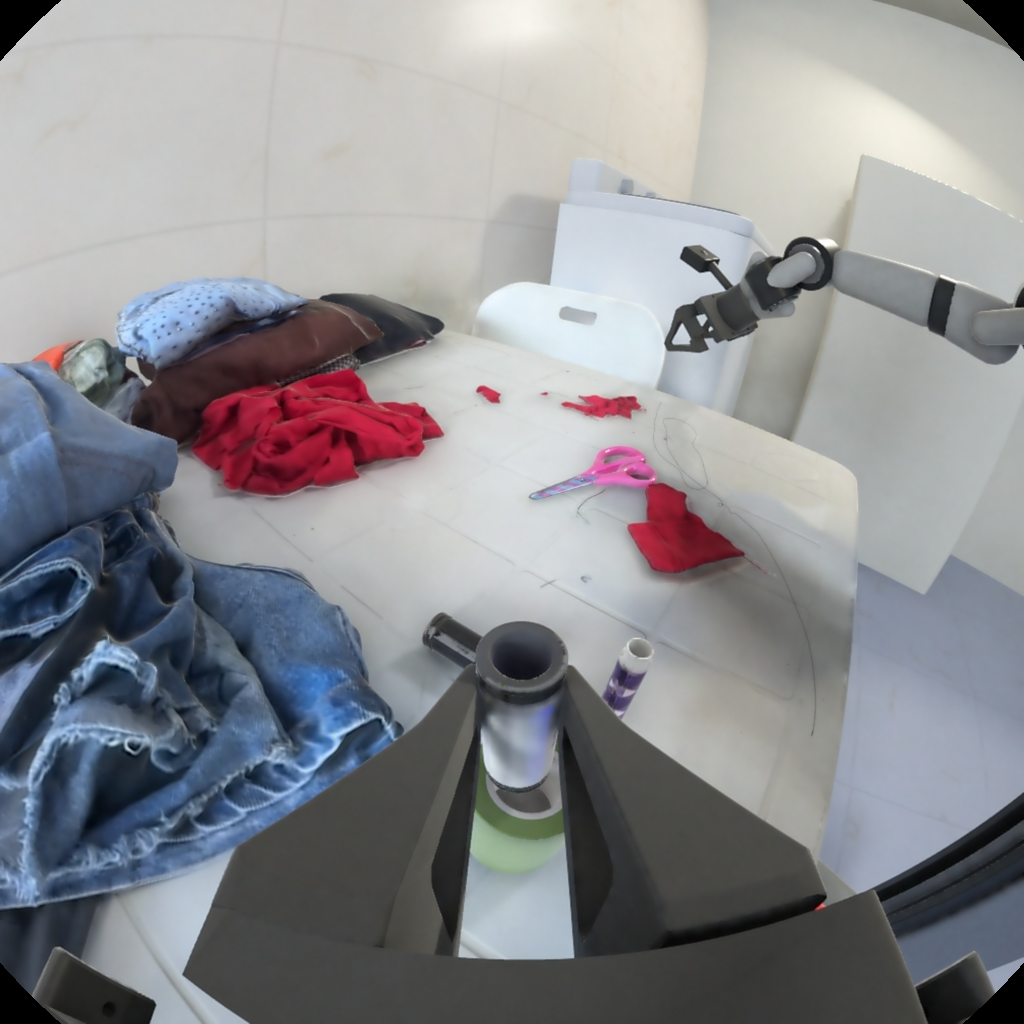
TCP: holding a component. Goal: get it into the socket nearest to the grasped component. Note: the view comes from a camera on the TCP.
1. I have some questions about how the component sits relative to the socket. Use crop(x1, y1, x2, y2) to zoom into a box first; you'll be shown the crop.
crop(420, 590, 650, 820)
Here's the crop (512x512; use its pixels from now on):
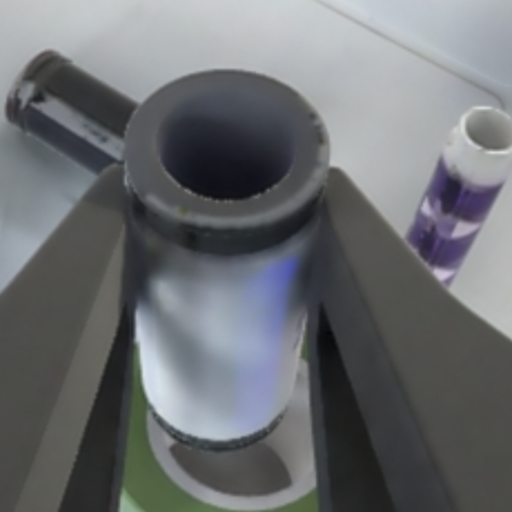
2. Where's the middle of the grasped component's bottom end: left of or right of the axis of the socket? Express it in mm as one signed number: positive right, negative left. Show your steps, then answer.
Bottom at (218, 390), socket at (245, 422)
Gap along the axis ≈ 2.0 mm
Pushed straight in, it lands at (216, 396)
Its miss has a component of 34.9 px left
Scale that way ≈ 7.27 px/mm
Offset = 34.9 / 7.27 = 4.8 mm
=> -4.8
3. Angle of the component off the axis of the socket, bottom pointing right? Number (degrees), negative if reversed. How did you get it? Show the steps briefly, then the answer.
Bottom at (218, 390)
50 mm back along its center line: (225, 184)
If it were straight, that would be at (271, 178)
The difference has a component of 42.2 px left
At about 9.97 px/mm, that's 42.2 / 9.97 = 4.2 mm
Its tail end leans asin(4.2 / 50) = 5° that way, so its bottom points right
=> 5
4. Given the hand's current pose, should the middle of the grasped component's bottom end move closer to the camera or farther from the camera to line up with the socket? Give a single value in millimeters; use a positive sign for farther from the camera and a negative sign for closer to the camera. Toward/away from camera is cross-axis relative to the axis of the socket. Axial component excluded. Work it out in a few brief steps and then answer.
Bottom at (218, 390), socket at (245, 422)
Gap along the axis ≈ 2.0 mm
Pushed straight in, it lands at (216, 396)
Its miss has a component of 18.2 px farther from the camera
Scale that way ≈ 6.3 px/mm
Offset = 18.2 / 6.3 = 2.9 mm
=> -2.9
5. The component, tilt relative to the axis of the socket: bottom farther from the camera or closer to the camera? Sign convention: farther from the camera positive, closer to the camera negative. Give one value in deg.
2
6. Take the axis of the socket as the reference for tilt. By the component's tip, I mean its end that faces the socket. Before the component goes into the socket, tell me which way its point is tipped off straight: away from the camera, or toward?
Away
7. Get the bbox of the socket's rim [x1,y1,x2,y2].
[161, 352, 327, 497]
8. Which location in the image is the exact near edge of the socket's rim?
(224, 494)
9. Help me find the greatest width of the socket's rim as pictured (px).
167 px
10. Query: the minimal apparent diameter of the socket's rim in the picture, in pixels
144 px
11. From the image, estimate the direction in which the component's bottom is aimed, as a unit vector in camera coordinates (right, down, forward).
[0.00, 0.82, 0.57]
